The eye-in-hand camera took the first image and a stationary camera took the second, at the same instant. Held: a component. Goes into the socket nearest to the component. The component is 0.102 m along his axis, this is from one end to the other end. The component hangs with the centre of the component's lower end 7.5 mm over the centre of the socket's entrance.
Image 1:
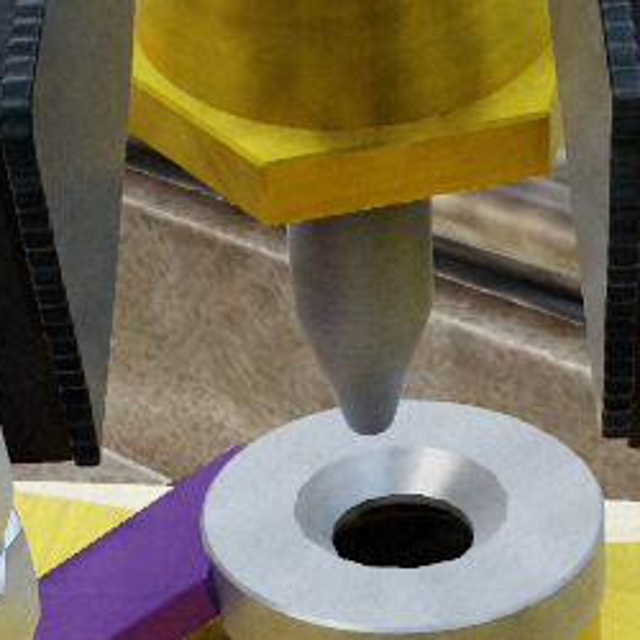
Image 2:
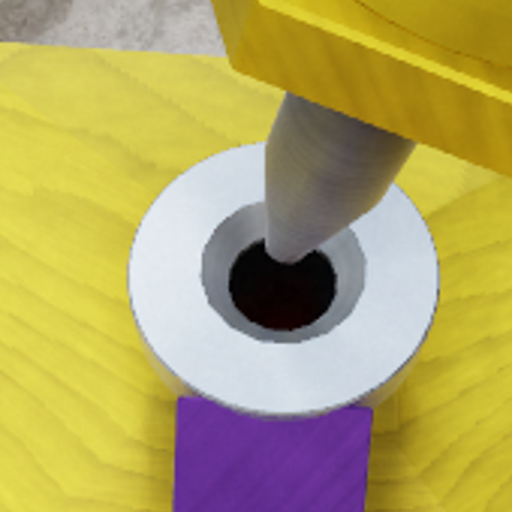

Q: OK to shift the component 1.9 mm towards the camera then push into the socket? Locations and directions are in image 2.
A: No. That move goes the wrong way. Tilt the component's top 14 degrees left and 2 degrees towards the camera, pivoting on its lower end. Move the component 1.9 mm away from the camera. Then guide it straight in.
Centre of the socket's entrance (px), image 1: (400, 504)
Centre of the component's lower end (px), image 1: (369, 417)
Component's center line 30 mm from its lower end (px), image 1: (352, 95)
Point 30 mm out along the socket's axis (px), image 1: (379, 139)
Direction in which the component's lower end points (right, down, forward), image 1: [0.08, 0.81, 0.57]
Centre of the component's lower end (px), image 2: (284, 245)
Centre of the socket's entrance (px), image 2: (283, 268)
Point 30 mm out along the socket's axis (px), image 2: (295, 43)
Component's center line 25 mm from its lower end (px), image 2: (391, 41)
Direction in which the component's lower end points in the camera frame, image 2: [-0.23, 0.38, 0.89]
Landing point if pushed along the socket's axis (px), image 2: (282, 286)
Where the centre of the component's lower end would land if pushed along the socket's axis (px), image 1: (374, 504)
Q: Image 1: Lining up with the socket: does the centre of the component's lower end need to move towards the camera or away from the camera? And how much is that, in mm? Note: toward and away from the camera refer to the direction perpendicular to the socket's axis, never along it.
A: Towards, 0.2 mm
